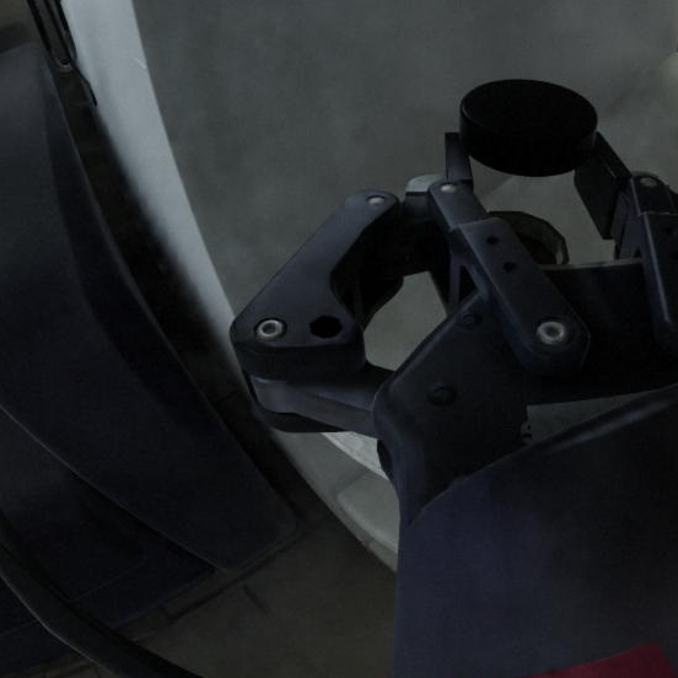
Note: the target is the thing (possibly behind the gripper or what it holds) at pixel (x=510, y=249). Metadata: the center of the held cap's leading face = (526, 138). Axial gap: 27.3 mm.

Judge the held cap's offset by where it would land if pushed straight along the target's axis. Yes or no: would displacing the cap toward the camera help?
Yes
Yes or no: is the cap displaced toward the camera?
No
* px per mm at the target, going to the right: 3.1
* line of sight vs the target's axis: 46 degrees
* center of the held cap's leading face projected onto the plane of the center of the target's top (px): (519, 201)
